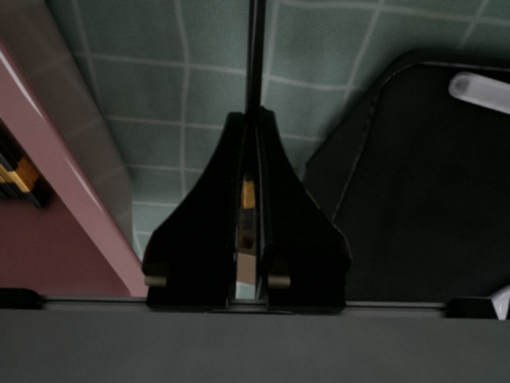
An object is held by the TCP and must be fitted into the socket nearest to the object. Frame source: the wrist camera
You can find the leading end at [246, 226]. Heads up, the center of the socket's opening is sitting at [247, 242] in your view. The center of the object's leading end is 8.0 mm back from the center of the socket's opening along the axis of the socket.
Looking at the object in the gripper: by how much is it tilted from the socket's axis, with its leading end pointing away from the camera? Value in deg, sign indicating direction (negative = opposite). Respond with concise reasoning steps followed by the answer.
Leading end at [246, 226]
50 mm back along its center line: [250, 152]
If it were straight, that would be at [235, 154]
The difference has a component of 0.3 px further from the camera
At about 1.52 px/mm, that's 0.3 / 1.52 = 0.2 mm
Its back end leans asin(0.2 / 50) = 0° that way
Answer: 0
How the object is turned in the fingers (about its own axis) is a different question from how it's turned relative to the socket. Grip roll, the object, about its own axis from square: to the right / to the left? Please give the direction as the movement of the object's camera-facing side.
right
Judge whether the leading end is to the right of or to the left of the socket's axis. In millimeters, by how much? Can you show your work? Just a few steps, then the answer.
Leading end at [246, 226], socket at [247, 242]
Gap along the axis ≈ 8.0 mm
Pushed straight in, it lands at [248, 234]
Its miss has a component of 2.2 px to the right
Scale that way ≈ 1.83 px/mm
Offset = 2.2 / 1.83 = 1.2 mm
Answer: right, 1.2 mm
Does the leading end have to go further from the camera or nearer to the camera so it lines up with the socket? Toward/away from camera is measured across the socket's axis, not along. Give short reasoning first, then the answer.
Leading end at [246, 226], socket at [247, 242]
Gap along the axis ≈ 8.0 mm
Pushed straight in, it lands at [248, 234]
Its miss has a component of 7.6 px further from the camera
Scale that way ≈ 1.5 px/mm
Offset = 7.6 / 1.5 = 5.1 mm
Answer: nearer
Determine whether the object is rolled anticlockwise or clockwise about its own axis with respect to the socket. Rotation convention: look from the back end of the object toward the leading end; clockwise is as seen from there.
anticlockwise
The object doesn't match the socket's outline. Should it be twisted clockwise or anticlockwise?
clockwise
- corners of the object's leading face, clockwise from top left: [240, 222], [250, 220], [253, 229], [243, 231]
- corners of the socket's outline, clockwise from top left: [243, 235], [255, 238], [251, 249], [239, 247]
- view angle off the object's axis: 39°
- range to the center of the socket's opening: 18.5 cm
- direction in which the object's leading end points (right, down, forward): [-0.05, 0.70, 0.71]
